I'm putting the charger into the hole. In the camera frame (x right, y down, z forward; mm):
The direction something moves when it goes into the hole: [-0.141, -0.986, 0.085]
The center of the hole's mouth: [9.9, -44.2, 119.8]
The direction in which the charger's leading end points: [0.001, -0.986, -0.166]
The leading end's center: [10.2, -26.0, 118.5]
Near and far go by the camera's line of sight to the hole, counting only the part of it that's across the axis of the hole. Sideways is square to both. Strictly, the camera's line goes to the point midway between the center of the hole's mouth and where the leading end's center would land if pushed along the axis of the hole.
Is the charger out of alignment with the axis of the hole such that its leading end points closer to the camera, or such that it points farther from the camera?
Closer

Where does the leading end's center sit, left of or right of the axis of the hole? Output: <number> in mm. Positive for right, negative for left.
-2.3

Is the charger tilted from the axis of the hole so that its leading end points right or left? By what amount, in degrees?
10° right
